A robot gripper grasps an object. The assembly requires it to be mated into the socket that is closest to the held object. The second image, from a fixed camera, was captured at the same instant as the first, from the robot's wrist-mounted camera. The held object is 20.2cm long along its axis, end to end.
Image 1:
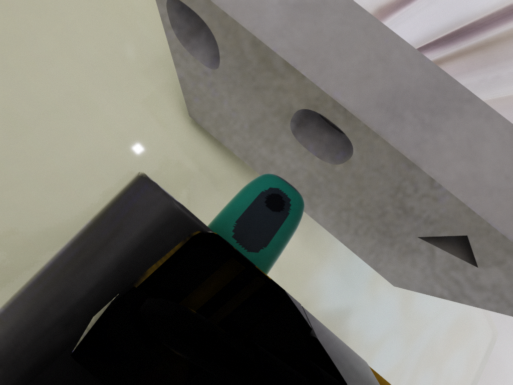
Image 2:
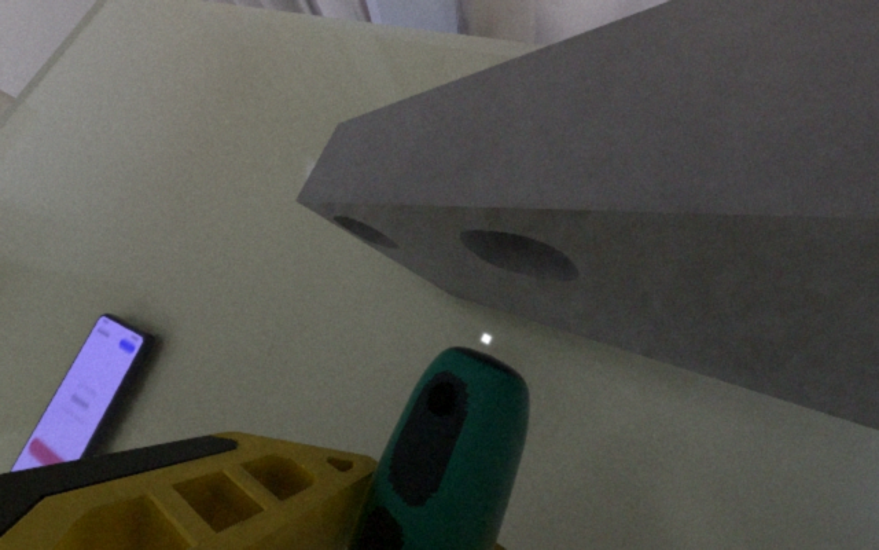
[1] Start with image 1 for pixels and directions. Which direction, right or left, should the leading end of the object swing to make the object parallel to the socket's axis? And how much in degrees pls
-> 1 degree right
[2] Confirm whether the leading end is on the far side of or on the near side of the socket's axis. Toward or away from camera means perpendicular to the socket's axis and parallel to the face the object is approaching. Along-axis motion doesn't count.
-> Far side
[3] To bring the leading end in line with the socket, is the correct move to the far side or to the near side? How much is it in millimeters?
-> 2.3 mm to the near side
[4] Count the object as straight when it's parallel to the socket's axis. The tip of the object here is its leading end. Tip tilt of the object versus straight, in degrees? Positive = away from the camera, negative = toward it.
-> +2°
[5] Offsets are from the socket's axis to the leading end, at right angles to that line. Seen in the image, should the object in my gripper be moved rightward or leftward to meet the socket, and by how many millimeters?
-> Leftward, 2.0 mm
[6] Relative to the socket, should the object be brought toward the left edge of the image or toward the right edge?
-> It should be brought toward the left edge.
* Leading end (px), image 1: (286, 185)
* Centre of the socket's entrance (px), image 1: (319, 138)
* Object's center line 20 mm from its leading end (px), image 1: (258, 221)
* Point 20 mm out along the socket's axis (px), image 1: (293, 170)
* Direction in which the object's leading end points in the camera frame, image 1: [0.61, -0.74, 0.27]
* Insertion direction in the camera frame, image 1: [0.63, -0.74, 0.24]
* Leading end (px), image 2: (489, 354)
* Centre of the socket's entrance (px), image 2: (515, 257)
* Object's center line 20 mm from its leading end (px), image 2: (458, 434)
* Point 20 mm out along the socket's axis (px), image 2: (487, 327)
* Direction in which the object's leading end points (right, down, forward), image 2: [0.40, -0.90, 0.20]
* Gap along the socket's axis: 26.2 mm
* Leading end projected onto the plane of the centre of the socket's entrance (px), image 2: (525, 261)
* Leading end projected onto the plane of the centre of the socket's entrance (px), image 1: (321, 143)
